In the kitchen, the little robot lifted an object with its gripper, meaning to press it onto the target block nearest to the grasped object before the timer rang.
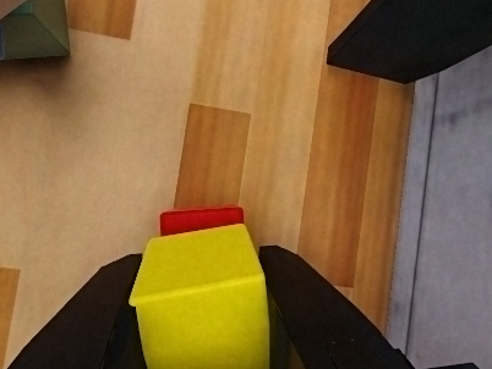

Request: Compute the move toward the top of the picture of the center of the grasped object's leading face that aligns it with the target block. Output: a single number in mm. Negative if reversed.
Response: 4.4
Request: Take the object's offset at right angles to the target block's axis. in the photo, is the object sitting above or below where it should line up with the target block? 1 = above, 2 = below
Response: 2
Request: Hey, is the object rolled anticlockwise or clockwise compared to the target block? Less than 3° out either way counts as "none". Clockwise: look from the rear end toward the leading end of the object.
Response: anticlockwise
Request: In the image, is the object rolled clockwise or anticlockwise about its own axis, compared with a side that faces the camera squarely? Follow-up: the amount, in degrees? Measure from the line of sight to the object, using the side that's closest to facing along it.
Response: anticlockwise, 6°
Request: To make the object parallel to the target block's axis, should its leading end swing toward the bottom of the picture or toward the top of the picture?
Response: down
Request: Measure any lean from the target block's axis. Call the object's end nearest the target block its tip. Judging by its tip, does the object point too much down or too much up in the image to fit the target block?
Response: up
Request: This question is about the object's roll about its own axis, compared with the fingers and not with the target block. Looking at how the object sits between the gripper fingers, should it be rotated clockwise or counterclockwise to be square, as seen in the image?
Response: Clockwise
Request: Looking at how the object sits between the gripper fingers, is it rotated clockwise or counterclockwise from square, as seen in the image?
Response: Counterclockwise
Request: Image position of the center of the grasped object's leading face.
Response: (204, 269)
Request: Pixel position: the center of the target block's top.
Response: (204, 251)
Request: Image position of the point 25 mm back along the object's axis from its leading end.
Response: (207, 328)
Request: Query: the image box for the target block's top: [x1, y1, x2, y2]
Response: [158, 206, 248, 297]
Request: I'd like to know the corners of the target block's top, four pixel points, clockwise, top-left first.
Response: (158, 212), (243, 206), (248, 288), (163, 297)
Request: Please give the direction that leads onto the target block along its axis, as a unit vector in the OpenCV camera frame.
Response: [-0.10, 0.03, 0.99]
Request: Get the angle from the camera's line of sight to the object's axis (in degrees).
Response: 33°
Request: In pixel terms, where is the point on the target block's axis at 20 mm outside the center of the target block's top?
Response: (203, 265)
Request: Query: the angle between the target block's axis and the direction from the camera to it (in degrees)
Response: 11°
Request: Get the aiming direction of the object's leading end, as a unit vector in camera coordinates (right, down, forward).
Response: [-0.13, -0.28, 0.95]
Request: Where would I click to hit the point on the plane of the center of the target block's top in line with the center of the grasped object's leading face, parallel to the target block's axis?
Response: (204, 263)
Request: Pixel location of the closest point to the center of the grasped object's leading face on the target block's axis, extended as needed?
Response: (204, 256)
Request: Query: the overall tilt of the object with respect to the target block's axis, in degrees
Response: 18°
